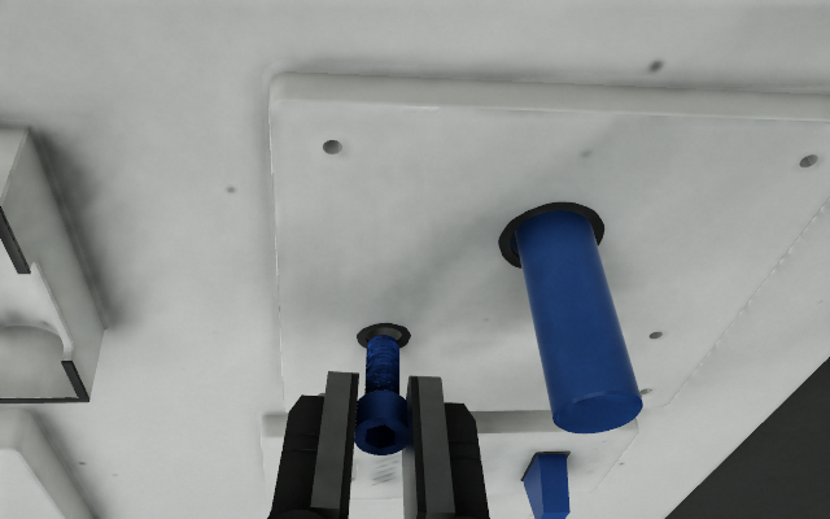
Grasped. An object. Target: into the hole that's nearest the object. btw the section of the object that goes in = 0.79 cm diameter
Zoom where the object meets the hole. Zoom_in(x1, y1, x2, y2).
zoom_in(290, 260, 490, 460)
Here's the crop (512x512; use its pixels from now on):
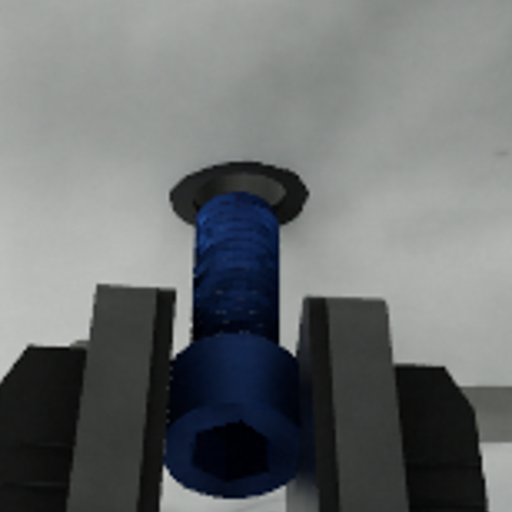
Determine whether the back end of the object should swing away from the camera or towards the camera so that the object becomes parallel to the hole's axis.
away
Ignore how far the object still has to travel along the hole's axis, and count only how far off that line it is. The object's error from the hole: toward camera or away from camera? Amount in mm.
Away from camera, 2 mm.
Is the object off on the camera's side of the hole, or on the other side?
the other side
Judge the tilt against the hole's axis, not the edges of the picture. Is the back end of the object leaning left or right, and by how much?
Left, 3°
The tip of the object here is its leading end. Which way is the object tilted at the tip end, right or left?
Right
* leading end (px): (237, 222)
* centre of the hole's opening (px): (239, 199)
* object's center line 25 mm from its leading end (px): (234, 427)
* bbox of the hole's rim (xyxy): [193, 173, 286, 223]
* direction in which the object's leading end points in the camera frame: [-0.02, -0.59, 0.80]
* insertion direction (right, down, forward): [-0.07, -0.78, 0.62]
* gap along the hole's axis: 1 mm
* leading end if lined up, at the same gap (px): (240, 212)
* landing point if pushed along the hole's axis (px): (236, 209)
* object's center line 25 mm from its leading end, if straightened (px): (251, 469)
